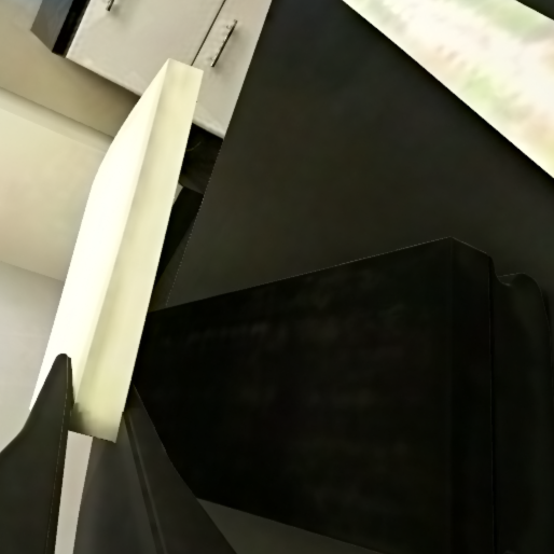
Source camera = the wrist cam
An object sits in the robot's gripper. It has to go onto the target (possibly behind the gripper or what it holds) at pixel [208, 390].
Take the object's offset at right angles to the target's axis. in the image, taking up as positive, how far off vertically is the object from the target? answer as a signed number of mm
+21.7 mm

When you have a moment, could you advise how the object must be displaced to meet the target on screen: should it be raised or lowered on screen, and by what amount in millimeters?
Lowered, 21.7 mm

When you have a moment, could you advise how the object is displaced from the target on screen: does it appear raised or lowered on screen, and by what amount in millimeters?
Raised, 21.7 mm

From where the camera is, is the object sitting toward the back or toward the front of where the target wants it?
back

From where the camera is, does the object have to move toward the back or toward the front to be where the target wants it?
front

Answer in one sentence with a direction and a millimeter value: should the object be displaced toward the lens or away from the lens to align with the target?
It should be displaced 9.2 mm toward the lens.

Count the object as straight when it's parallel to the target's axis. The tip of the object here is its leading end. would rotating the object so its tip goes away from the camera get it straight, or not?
yes

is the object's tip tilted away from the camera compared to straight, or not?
no

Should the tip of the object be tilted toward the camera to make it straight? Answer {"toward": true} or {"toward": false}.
{"toward": false}
